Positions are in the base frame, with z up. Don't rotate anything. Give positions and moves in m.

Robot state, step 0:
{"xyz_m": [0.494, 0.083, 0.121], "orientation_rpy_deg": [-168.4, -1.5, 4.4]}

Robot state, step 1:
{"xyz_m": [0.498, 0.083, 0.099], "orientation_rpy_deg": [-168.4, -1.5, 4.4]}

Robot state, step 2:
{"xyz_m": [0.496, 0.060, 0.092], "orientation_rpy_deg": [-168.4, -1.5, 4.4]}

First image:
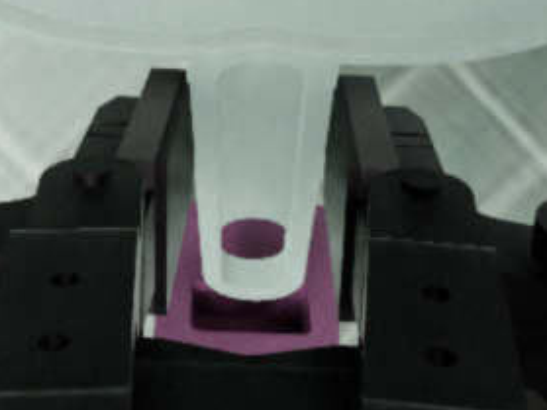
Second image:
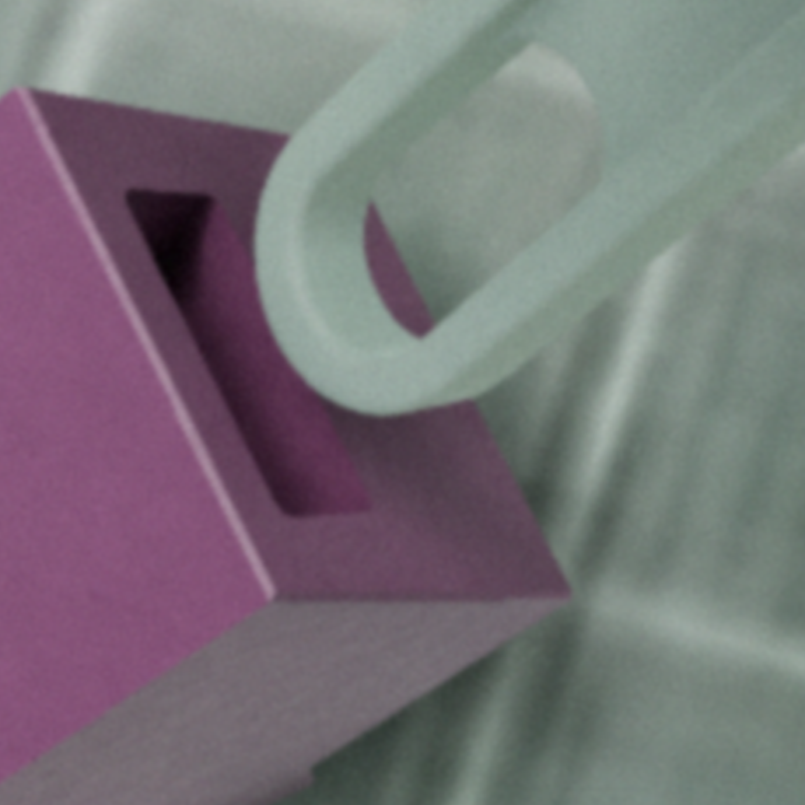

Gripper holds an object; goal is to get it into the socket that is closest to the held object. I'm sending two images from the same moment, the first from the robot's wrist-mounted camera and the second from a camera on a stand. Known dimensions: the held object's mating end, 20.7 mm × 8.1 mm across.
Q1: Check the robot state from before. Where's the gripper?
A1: [0.496, 0.060, 0.092]
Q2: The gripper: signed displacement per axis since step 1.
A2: [-0.002, -0.023, -0.007]
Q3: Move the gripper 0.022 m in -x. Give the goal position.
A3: [0.474, 0.060, 0.092]
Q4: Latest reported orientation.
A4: [-168.4, -1.5, 4.4]
